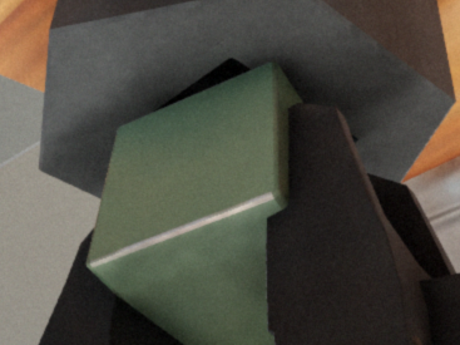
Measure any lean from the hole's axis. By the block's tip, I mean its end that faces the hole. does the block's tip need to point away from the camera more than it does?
no

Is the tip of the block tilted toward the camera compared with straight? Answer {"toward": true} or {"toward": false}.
{"toward": false}

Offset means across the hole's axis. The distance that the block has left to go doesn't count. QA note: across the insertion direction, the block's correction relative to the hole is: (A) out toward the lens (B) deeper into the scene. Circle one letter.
B

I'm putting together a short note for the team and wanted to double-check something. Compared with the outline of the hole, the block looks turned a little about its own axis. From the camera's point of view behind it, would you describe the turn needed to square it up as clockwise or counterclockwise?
Counterclockwise

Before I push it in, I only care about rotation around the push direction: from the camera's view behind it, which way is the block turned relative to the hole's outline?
Clockwise

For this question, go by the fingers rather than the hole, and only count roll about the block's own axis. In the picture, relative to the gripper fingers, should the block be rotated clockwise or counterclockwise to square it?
It should be rotated counterclockwise.

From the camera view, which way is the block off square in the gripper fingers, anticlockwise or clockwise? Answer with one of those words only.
clockwise
